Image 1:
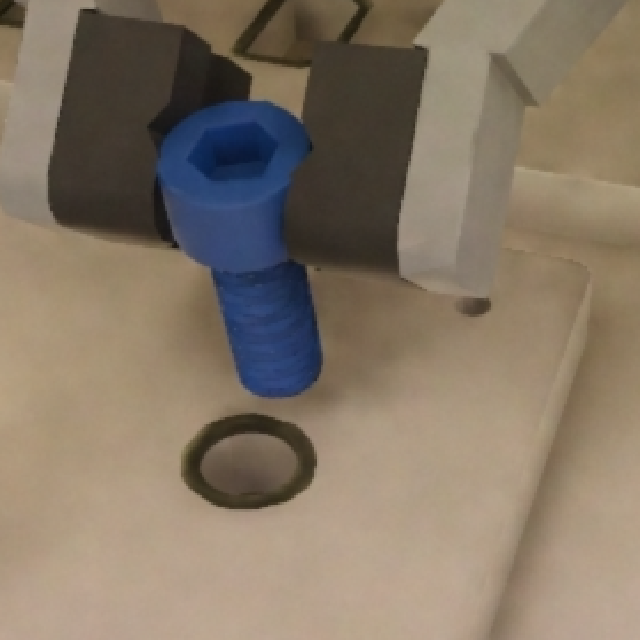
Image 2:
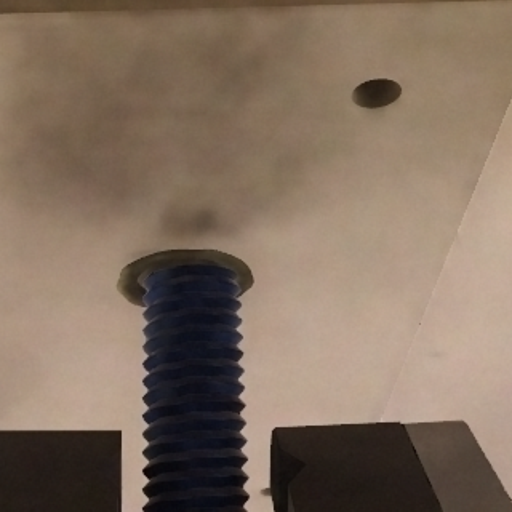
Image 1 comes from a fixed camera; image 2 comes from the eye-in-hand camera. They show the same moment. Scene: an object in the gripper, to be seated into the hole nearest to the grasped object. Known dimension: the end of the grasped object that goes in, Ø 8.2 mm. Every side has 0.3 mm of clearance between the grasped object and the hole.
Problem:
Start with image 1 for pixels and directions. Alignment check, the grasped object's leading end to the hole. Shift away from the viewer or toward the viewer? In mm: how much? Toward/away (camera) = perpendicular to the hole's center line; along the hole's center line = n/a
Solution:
8 mm toward
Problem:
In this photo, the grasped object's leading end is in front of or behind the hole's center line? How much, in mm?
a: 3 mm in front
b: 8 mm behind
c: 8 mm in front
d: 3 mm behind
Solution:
b
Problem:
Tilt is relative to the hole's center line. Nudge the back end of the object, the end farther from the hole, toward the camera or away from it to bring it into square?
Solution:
Away from it
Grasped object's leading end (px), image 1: (281,368)
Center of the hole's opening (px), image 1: (248,460)
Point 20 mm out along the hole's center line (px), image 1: (235,288)
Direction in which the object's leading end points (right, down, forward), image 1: [0.09, 0.68, 0.72]
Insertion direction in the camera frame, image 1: [0.01, 0.81, 0.59]
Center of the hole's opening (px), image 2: (184,281)
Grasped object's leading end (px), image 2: (191,278)
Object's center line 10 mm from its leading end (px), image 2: (195,407)
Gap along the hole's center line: 4 mm
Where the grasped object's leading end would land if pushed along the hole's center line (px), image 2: (188,234)
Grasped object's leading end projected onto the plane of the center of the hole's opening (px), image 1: (283,399)
